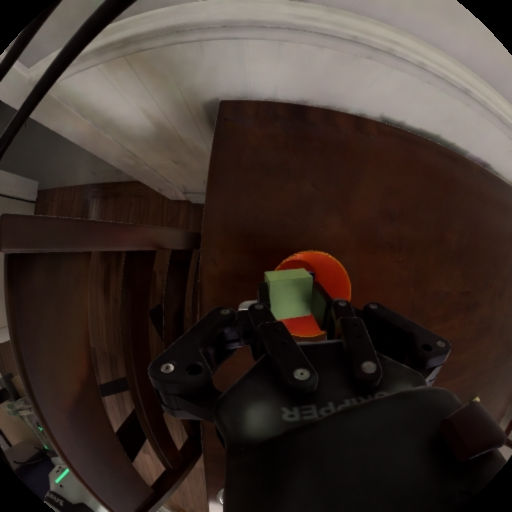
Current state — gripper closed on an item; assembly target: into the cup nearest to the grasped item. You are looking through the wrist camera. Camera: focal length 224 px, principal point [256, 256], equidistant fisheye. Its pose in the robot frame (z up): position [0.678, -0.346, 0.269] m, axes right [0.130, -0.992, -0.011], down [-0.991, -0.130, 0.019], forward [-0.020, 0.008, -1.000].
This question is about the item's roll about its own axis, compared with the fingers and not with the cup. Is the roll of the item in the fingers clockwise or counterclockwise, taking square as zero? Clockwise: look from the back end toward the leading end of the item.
Counterclockwise
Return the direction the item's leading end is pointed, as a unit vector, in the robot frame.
[0.22, 0.19, -0.96]
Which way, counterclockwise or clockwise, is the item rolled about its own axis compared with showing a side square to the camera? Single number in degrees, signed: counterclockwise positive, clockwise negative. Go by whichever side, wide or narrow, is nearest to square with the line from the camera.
-31
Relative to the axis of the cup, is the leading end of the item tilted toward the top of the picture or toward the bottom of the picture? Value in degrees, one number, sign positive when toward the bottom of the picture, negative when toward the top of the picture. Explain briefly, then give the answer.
Leading end at [284, 288]
10 mm back along its center line: [287, 294]
If it were straight, that would be at [285, 290]
The difference has a component of 3.2 px toward the bottom of the picture
At about 1.31 px/mm, that's 3.2 / 1.31 = 2.4 mm
Its back end leans asin(2.4 / 10) = 14° that way, so its leading end points toward the top of the picture
Final answer: -14
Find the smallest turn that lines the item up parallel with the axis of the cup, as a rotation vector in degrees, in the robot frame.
[-11, 13, 0]
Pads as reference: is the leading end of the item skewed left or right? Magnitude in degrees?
Left, 6°
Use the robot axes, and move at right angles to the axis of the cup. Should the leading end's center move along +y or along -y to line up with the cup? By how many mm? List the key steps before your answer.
Move right ≈ 24.2 mm, along [0.13, -0.99, 0.00]
Move toward the bottom of the picture ≈ 8.1 mm, along [-0.99, -0.13, 0.00]
y: 24.2 × -0.99 + 8.1 × -0.13 = -25.0 mm
Final answer: -y, 25.0 mm
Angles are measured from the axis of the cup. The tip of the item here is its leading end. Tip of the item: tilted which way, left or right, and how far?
9° to the left
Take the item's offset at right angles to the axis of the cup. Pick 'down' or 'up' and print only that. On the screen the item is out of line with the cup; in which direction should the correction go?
down
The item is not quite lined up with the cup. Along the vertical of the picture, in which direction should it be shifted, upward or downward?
Downward
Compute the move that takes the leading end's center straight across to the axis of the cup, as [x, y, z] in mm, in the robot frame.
[-4.9, -25.0, 0.0]
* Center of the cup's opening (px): [310, 295]
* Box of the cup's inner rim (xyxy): [267, 252, 349, 335]
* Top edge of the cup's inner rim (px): [311, 252]
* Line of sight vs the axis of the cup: 17°
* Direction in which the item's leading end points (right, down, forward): [-0.15, -0.26, 0.95]
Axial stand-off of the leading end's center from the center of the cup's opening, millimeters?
Unclear at this size: probably 0 to 17 mm. A closer look would settle it.
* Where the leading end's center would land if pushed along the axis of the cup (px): [282, 286]
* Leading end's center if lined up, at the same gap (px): [313, 298]
